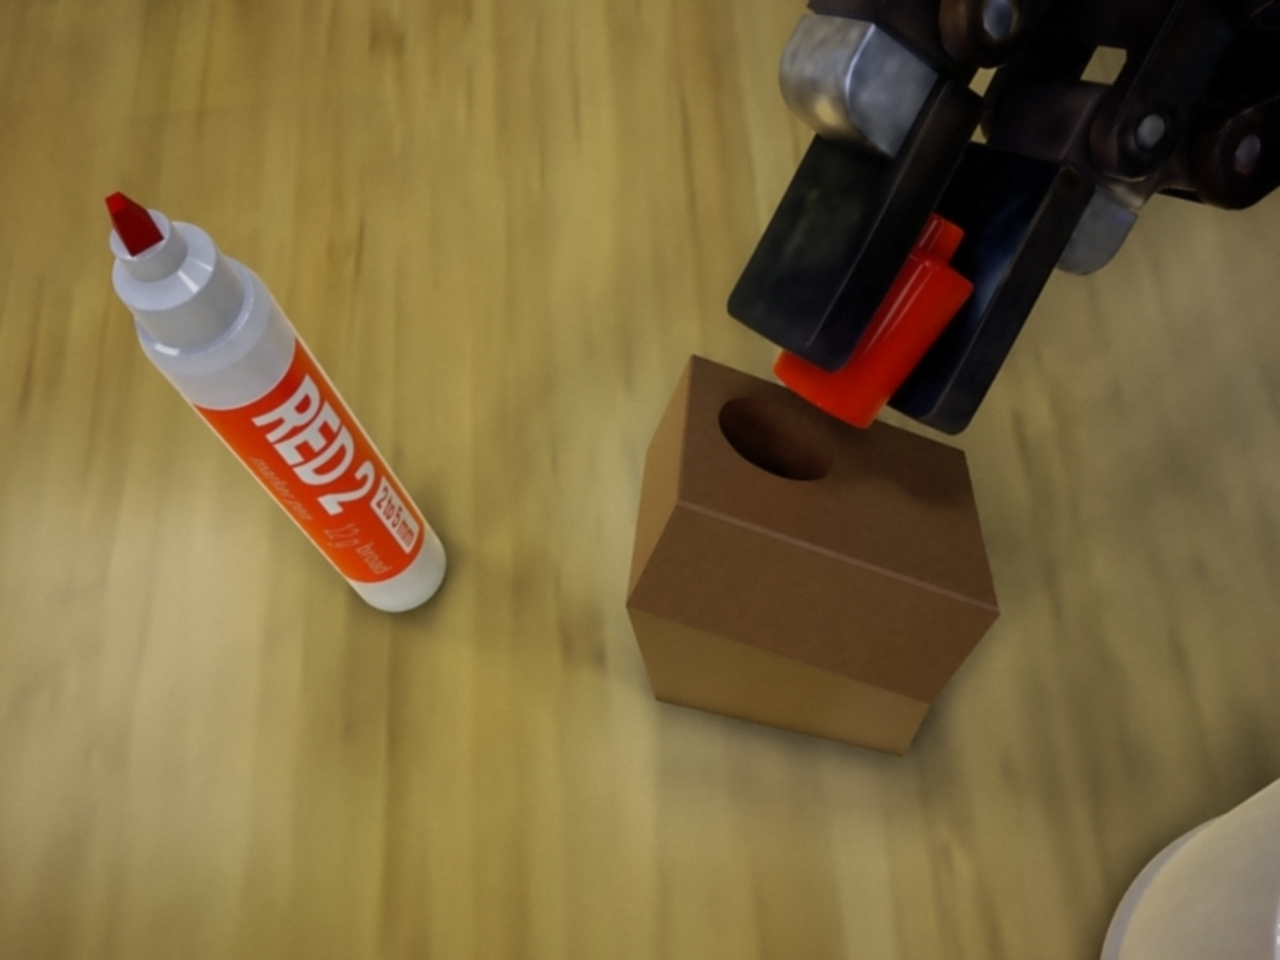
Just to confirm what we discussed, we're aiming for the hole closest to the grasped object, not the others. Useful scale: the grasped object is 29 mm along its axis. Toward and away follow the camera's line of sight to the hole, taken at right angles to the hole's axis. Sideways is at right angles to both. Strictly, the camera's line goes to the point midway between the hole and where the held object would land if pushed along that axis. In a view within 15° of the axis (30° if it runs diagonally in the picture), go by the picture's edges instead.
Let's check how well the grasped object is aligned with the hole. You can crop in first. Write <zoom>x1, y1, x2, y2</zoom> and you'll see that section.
<zoom>590, 110, 1030, 550</zoom>
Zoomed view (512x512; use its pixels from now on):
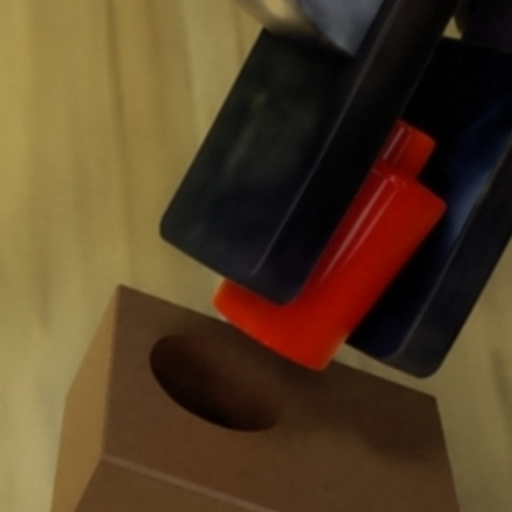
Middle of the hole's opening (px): (216, 381)
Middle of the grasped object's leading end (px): (266, 335)
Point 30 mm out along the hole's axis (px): (327, 175)
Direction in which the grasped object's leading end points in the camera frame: [-0.49, 0.82, 0.28]
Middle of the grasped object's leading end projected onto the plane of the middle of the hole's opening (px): (234, 393)
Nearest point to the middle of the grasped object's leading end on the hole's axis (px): (248, 323)

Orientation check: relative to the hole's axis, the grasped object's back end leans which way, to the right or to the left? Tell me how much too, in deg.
4 degrees right

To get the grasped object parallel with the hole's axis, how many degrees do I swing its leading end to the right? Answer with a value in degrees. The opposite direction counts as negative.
4

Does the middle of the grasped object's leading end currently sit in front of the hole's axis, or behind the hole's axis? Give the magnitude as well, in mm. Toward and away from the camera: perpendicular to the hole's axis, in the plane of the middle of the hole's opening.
0.4 mm in front

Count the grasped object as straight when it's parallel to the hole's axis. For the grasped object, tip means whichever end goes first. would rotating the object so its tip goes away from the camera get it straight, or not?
yes

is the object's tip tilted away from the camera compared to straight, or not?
no
